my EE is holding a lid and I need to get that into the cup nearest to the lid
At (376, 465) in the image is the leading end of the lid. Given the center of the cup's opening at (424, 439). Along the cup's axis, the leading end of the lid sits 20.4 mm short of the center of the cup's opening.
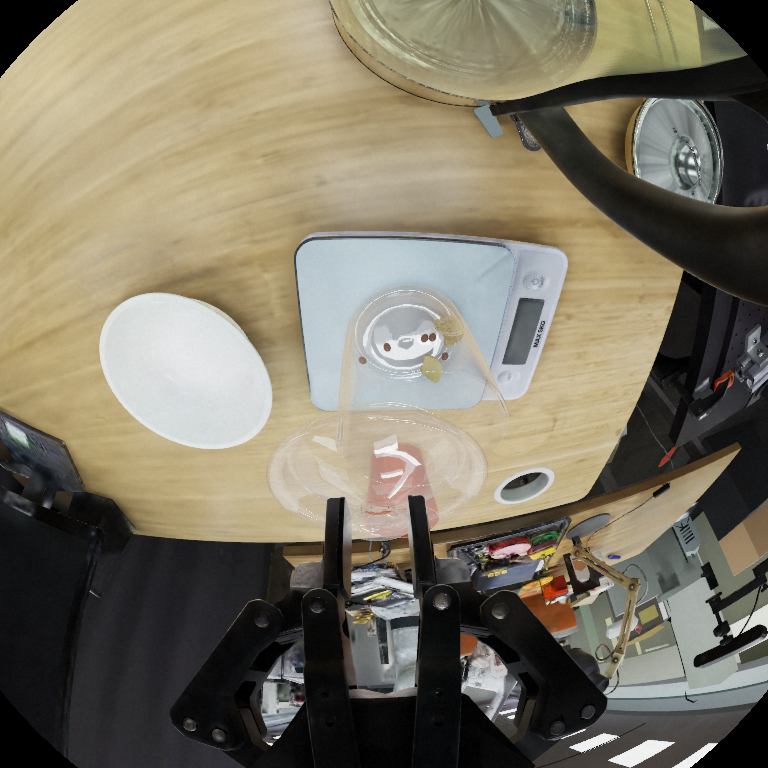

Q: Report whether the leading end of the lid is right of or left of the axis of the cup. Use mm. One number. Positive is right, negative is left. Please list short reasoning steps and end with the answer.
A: Leading end at (376, 465), cup at (424, 439)
Gap along the axis ≈ 20.4 mm
Pushed straight in, it lands at (375, 431)
Its miss has a component of 48.2 px left
Scale that way ≈ 2.04 px/mm
Offset = 48.2 / 2.04 = 23.6 mm
Answer: -23.6
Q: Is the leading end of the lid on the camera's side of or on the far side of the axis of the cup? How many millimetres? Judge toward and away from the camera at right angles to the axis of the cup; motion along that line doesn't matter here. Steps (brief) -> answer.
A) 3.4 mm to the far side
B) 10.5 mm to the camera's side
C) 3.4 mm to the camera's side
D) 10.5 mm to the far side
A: Leading end at (376, 465), cup at (424, 439)
Gap along the axis ≈ 20.4 mm
Pushed straight in, it lands at (375, 431)
Its miss has a component of 14.0 px towards the camera
Scale that way ≈ 1.33 px/mm
Offset = 14.0 / 1.33 = 10.5 mm
Answer: B
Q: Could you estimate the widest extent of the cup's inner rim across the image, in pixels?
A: 169 px
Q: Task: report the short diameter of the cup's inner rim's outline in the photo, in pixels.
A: 110 px
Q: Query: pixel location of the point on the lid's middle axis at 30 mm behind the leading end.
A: (378, 527)
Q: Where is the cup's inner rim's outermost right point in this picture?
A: (505, 428)
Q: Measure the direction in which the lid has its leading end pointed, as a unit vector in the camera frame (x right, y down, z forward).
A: [-0.04, -0.65, 0.76]
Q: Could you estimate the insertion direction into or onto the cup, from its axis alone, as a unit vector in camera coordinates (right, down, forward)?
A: [-0.05, -0.64, 0.76]
